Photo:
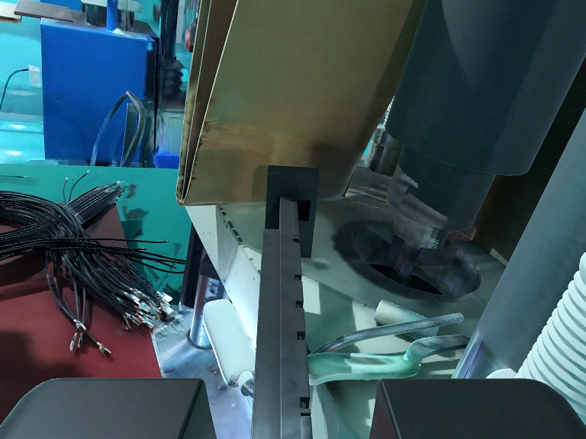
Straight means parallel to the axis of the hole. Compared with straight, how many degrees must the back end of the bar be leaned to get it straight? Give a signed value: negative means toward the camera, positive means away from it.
-4°
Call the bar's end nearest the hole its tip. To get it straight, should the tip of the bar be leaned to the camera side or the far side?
Lean it 4° to the far side.
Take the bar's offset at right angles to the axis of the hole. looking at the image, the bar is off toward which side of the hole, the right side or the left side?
the left side
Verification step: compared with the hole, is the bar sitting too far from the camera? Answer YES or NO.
NO
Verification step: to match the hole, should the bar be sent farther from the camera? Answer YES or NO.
YES
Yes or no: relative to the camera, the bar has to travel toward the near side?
No
